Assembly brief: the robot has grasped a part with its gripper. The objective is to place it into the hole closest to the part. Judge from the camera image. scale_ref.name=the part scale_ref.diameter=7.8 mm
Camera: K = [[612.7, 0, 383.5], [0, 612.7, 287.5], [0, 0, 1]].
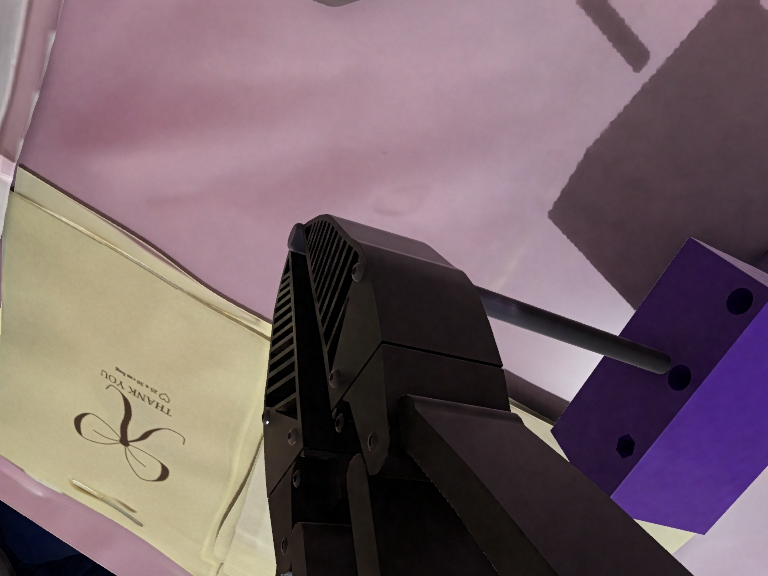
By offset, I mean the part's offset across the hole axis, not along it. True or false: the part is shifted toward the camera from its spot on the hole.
False
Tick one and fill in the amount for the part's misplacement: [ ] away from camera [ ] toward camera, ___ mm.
Away from camera, 3.2 mm
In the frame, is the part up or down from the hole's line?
It's up from the line in the frame.
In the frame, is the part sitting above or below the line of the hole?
Above
